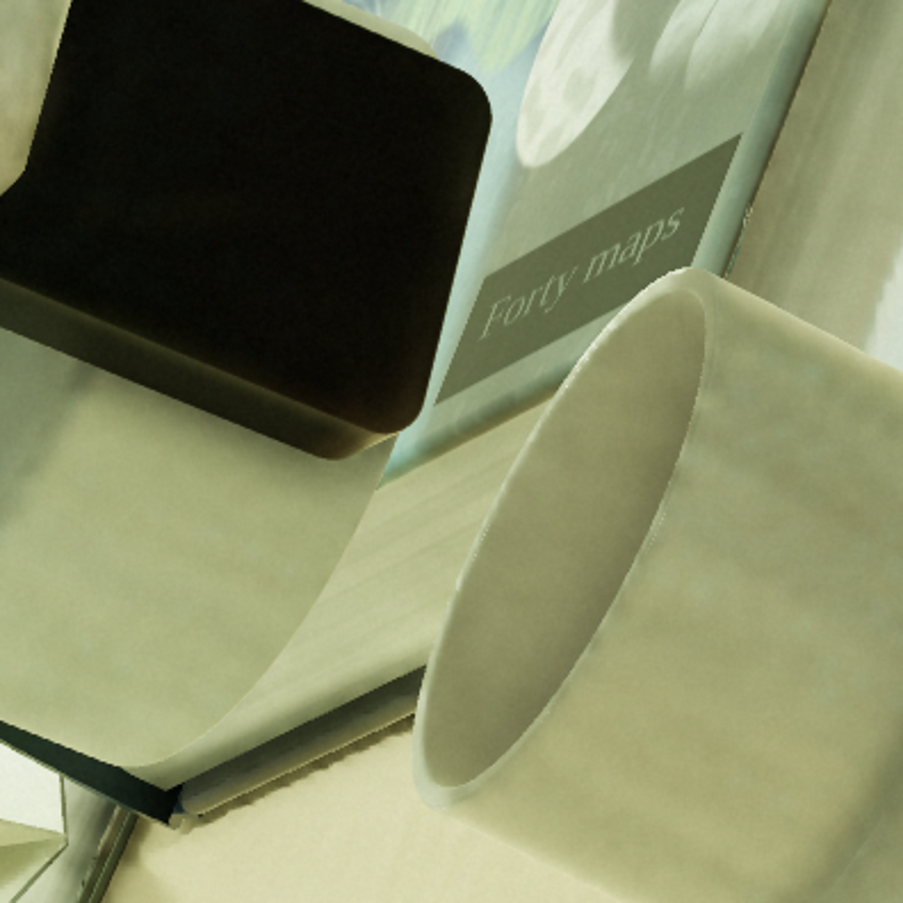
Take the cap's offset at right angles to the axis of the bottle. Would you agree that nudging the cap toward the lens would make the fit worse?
No
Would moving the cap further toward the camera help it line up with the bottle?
Yes
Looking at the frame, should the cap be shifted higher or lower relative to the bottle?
Higher
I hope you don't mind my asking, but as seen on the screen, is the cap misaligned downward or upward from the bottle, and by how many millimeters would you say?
Downward, 0.7 mm
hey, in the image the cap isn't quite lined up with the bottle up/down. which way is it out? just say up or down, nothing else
down
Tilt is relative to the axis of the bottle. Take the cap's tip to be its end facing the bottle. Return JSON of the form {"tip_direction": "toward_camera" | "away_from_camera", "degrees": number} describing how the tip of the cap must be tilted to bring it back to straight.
{"tip_direction": "toward_camera", "degrees": 8}
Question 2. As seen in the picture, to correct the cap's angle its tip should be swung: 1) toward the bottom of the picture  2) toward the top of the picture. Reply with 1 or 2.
1
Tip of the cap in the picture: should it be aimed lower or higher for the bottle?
lower
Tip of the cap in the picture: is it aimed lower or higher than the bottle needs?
higher
